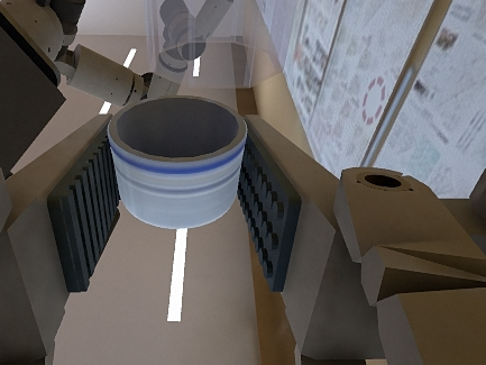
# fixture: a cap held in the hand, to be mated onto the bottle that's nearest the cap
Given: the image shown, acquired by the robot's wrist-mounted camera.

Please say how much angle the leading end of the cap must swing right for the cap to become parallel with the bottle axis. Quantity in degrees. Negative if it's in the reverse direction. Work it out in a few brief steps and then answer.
Leading end at [177, 123]
20 mm back along its center line: [178, 188]
If it were straight, that would be at [179, 188]
The difference has a component of 0.8 px left
At about 3.48 px/mm, that's 0.8 / 3.48 = 0.2 mm
Its back end leans asin(0.2 / 20) = 1° that way, so its leading end points right
Answer: -1

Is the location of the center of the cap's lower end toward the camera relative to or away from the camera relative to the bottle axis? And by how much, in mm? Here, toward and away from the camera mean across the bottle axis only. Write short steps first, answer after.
Leading end at [177, 123], bottle at [215, 61]
Gap along the axis ≈ 14.8 mm
Pushed straight on, it lands at [176, 58]
Its miss has a component of 2.4 px away from the camera
Scale that way ≈ 1.74 px/mm
Offset = 2.4 / 1.74 = 1.4 mm
Answer: 1.4 mm away

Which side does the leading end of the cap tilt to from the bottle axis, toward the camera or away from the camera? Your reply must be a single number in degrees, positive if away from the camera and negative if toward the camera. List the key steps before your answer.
Leading end at [177, 123]
20 mm back along its center line: [178, 188]
If it were straight, that would be at [179, 188]
The difference has a component of 0.7 px toward the camera
At about 2.22 px/mm, that's 0.7 / 2.22 = 0.3 mm
Its back end leans asin(0.3 / 20) = 1° that way, so its leading end points away from the camera
Answer: +1
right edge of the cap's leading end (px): [247, 125]
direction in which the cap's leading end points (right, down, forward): [0.01, -0.70, -0.71]
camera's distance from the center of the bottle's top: 7.7 cm
